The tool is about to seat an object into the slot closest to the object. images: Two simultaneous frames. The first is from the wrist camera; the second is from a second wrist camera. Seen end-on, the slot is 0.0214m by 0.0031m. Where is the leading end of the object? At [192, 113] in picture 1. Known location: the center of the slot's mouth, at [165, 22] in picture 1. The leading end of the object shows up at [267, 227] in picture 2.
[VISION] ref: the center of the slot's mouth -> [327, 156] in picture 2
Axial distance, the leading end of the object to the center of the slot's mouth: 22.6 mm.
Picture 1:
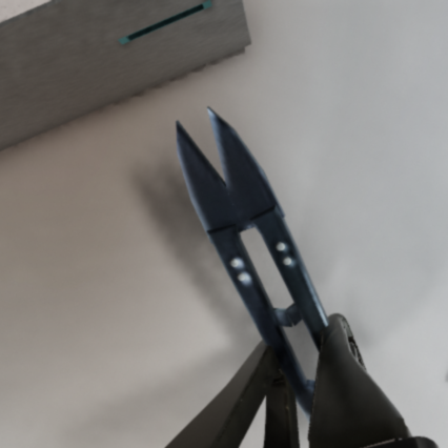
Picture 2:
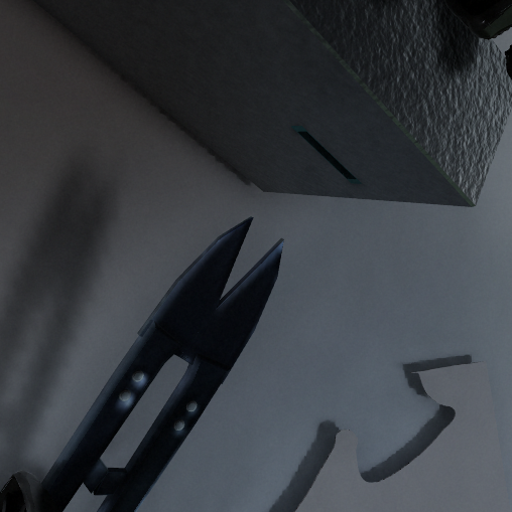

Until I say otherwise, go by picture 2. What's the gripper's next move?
Tilt the object's rear end 8.2 degrees to the right and 11.8 degrees nearer to the camera, pivoting on its leading end. Turn it 13.3 degrees clockwise, as seen from its rear end. Shift the object 5.8 mm to the right and 1.5 mm nearer to the camera. Then guide it straight in.

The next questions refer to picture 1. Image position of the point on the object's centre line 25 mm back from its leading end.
[231, 195]

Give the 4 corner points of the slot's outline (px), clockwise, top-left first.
[125, 36], [202, 3], [204, 8], [129, 40]

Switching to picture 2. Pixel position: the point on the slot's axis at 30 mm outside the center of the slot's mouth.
[277, 264]

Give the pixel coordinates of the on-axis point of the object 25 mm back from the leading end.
[208, 317]

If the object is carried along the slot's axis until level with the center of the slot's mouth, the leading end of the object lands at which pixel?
[305, 148]

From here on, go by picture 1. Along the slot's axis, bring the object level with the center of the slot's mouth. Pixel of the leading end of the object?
[158, 34]

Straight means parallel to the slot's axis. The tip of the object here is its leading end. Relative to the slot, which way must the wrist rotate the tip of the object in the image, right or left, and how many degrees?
Right, 2.7 degrees

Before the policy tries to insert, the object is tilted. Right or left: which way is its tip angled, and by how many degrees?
Left, 2.7 degrees
